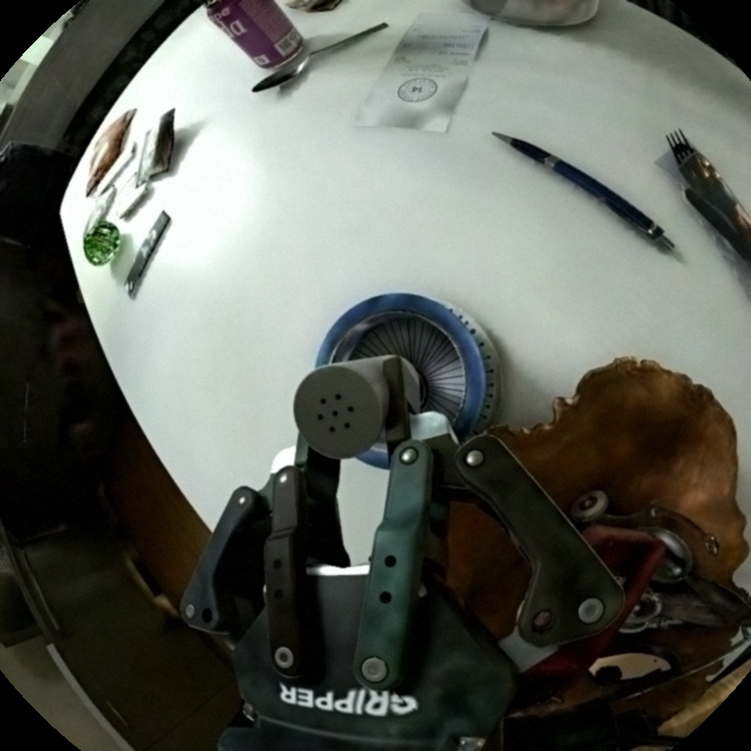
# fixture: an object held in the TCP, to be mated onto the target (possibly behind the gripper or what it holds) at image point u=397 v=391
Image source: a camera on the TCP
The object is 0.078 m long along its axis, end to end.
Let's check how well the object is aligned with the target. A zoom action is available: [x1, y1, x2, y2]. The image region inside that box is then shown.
[290, 310, 470, 490]
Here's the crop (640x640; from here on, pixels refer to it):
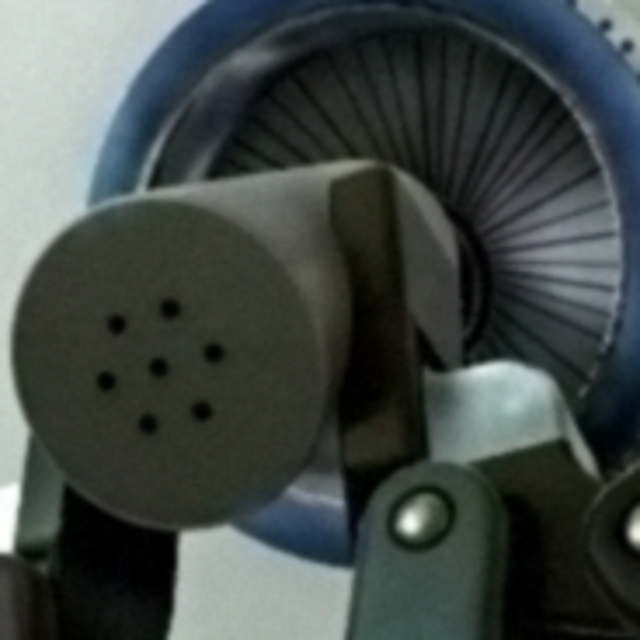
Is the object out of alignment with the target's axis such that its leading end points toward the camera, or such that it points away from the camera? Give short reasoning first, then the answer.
Leading end at (357, 262)
50 mm back along its center line: (256, 316)
If it were straight, that would be at (225, 270)
The difference has a component of 24.2 px toward the camera
At about 8.2 px/mm, that's 24.2 / 8.2 = 3.0 mm
Its rear end leans asin(3.0 / 50) = 3° that way, so its leading end points away from the camera
Answer: Away
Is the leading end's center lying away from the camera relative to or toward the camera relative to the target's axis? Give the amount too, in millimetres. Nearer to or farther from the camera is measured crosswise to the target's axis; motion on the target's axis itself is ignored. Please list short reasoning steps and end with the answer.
Leading end at (357, 262), target at (381, 290)
Gap along the axis ≈ 7.1 mm
Pushed straight on, it lands at (370, 262)
Its miss has a component of 8.4 px away from the camera
Scale that way ≈ 6.06 px/mm
Offset = 8.4 / 6.06 = 1.4 mm
Answer: Away, 1.4 mm
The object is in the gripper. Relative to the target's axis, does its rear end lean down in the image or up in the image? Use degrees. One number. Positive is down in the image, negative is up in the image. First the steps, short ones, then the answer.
Leading end at (357, 262)
50 mm back along its center line: (256, 316)
If it were straight, that would be at (225, 270)
The difference has a component of 48.4 px down in the image
At about 8.91 px/mm, that's 48.4 / 8.91 = 5.4 mm
Its rear end leans asin(5.4 / 50) = 6° that way, so its leading end points up in the image
Answer: 6
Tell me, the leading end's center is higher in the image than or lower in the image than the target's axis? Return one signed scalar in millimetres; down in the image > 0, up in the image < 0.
-4.6
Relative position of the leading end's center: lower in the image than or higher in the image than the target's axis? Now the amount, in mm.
Higher, 4.6 mm
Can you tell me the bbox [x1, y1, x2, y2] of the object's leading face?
[259, 160, 458, 363]
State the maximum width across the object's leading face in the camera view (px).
205 px
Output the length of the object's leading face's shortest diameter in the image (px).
197 px
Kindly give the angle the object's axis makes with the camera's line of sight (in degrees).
15°
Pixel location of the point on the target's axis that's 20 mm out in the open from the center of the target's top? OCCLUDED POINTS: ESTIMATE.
(342, 295)
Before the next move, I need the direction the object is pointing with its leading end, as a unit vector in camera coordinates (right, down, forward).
[0.27, -0.10, 0.96]
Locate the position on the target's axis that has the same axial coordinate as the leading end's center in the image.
(368, 292)
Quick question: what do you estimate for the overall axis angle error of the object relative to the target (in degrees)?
7°
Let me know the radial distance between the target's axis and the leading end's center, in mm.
4.8 mm
